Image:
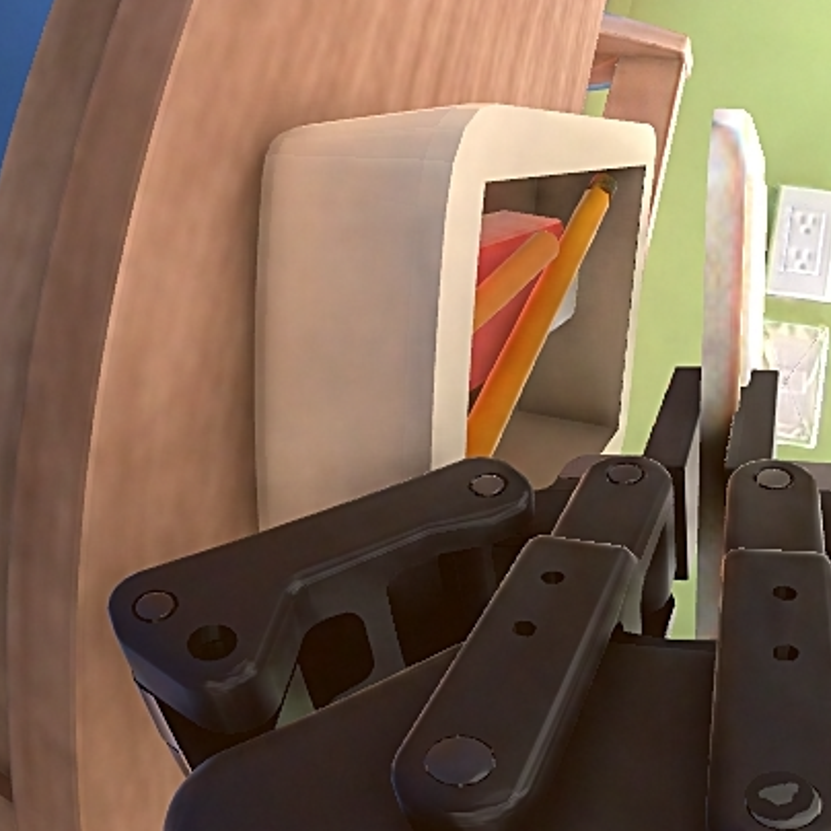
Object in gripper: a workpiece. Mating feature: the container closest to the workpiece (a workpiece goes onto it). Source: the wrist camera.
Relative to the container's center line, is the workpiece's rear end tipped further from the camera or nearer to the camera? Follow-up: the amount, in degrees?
Further, 1 degree

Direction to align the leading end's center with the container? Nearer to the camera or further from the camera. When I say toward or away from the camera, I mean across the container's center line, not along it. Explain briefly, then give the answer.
Leading end at (728, 368), container at (573, 349)
Gap along the axis ≈ 36.9 mm
Pushed straight on, it lands at (591, 347)
Its miss has a component of 17.2 px further from the camera
Scale that way ≈ 0.89 px/mm
Offset = 17.2 / 0.89 = 19.3 mm
=> Nearer

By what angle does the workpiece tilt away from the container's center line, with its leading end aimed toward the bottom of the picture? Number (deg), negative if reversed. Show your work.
Leading end at (728, 368)
10 mm back along its center line: (767, 369)
If it were straight, that would be at (767, 373)
The difference has a component of 3.7 px toward the top of the picture
At about 3.83 px/mm, that's 3.7 / 3.83 = 1.0 mm
Its rear end leans asin(1.0 / 10) = 6° that way, so its leading end points toward the bottom of the picture
=> 6

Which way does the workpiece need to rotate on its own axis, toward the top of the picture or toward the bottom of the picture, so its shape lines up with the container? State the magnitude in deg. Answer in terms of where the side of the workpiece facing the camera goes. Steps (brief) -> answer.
Across its leading end, its midline runs from (722, 578) to (736, 137)
Matched to the container, that would run from (723, 572) to (735, 137)
So it's rolled about 4° toward the top of the picture
=> Down, 4 degrees
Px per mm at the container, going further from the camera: 1.0
